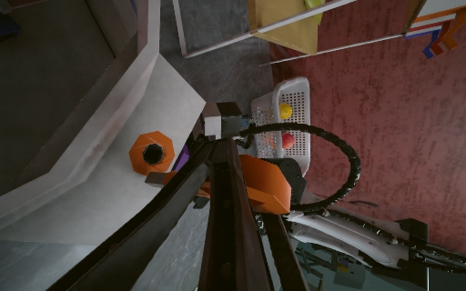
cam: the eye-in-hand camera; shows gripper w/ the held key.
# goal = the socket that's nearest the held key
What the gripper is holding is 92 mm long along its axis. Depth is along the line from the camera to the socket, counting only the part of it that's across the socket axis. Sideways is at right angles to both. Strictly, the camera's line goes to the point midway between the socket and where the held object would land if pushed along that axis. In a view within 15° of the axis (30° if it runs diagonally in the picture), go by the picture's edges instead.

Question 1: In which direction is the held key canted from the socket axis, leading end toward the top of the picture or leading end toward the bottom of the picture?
Down

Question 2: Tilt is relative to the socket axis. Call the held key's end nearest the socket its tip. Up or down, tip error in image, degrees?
Down 10°

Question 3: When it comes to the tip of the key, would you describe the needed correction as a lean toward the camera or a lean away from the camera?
Away

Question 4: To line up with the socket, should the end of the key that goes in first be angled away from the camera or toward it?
away

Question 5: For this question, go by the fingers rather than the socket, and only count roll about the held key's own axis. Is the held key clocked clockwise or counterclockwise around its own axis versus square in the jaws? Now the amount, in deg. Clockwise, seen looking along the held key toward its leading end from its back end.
Counterclockwise, 6 degrees

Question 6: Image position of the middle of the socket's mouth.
x=154, y=154

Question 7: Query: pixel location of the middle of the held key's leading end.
x=149, y=179

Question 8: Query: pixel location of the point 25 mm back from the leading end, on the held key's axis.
x=174, y=181

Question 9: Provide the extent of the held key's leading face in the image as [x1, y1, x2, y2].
[143, 172, 155, 185]

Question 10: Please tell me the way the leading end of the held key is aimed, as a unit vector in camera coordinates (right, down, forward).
[-0.85, 0.05, 0.52]

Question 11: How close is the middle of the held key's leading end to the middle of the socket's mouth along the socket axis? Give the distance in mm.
5.2 mm

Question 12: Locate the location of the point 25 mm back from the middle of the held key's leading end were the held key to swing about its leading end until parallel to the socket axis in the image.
x=169, y=188

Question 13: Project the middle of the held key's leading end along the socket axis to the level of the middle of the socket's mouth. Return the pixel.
x=145, y=177
